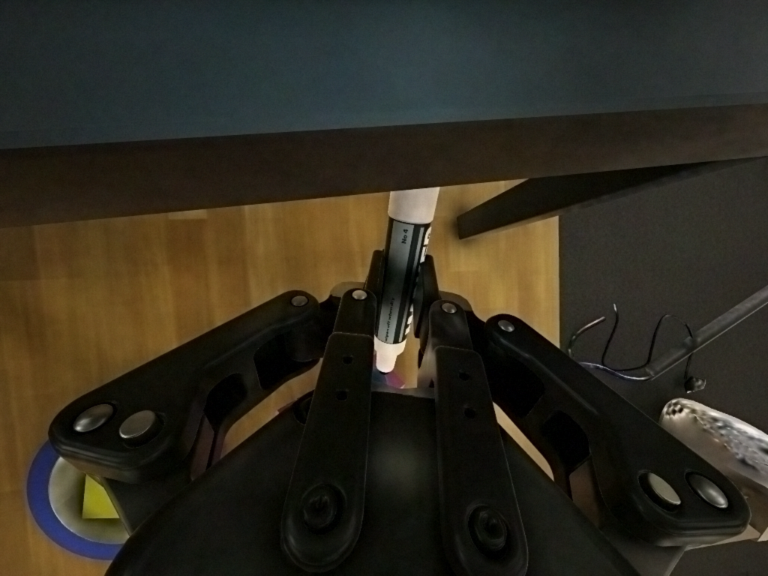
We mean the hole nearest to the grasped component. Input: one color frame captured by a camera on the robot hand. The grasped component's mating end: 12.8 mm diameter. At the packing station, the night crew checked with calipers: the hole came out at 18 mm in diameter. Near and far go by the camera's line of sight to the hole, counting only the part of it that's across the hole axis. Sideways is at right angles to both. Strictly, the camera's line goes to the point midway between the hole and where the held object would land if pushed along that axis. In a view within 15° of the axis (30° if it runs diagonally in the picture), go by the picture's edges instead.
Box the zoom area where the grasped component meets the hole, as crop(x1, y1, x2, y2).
crop(330, 310, 460, 440)
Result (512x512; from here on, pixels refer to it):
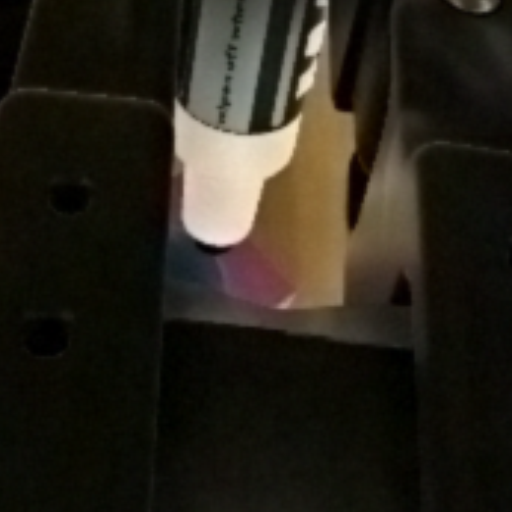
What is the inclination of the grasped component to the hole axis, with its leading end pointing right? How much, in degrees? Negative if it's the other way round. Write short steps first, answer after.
Leading end at [212, 246]
30 mm back along its center line: [238, 95]
If it were straight, that would be at [289, 114]
The difference has a component of 54.1 px left
At about 7.34 px/mm, that's 54.1 / 7.34 = 7.4 mm
Its back end leans asin(7.4 / 30) = 14° that way, so its leading end points right
Answer: +14
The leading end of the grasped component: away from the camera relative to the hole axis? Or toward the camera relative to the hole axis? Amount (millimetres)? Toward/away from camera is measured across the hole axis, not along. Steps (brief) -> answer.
Leading end at [212, 246], hole at [171, 274]
Gap along the axis ≈ 13.5 mm
Pushed straight in, it lands at [182, 298]
Its miss has a component of 14.4 px toward the camera
Scale that way ≈ 5.0 px/mm
Offset = 14.4 / 5.0 = 2.9 mm
Answer: 2.9 mm toward
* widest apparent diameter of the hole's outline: 113 px
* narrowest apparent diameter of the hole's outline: 88 px
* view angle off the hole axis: 40°
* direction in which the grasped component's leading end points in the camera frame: [-0.12, 0.86, 0.50]
